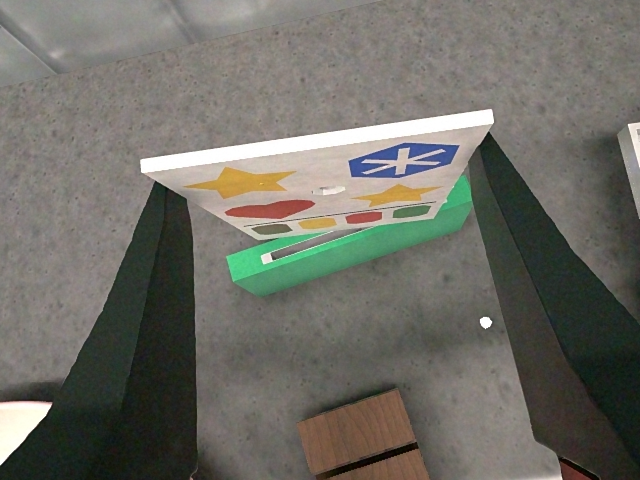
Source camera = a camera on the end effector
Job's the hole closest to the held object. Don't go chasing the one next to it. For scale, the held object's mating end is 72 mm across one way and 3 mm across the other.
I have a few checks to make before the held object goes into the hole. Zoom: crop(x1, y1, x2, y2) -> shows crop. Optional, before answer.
crop(170, 0, 520, 350)
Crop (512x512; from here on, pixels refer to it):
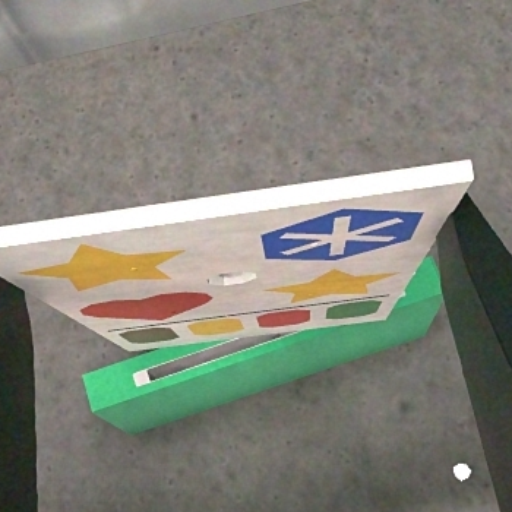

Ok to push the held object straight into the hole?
Not yet. Tilt the held object's tail end 7 degrees away from the camera, pivoting on its lower end. Roll it 12 degrees counterclockwise, as seen from its tail end. Move the held object 0.0034 m right. Then slide it straight in.

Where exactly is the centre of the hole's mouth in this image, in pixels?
(267, 334)

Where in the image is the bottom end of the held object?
(254, 330)

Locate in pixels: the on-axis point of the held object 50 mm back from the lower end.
(239, 291)

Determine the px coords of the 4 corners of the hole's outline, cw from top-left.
(146, 369), (386, 287), (391, 299), (150, 381)

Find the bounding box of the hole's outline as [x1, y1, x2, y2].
[146, 287, 391, 381]

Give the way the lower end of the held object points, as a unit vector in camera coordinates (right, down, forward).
[0.11, 0.14, 0.98]

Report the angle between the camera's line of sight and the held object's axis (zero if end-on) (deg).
10 degrees

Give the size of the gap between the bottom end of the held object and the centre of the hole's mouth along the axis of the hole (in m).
0.0070 m

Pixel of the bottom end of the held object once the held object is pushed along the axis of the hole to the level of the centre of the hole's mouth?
(256, 337)

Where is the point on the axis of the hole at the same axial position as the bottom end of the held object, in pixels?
(266, 328)
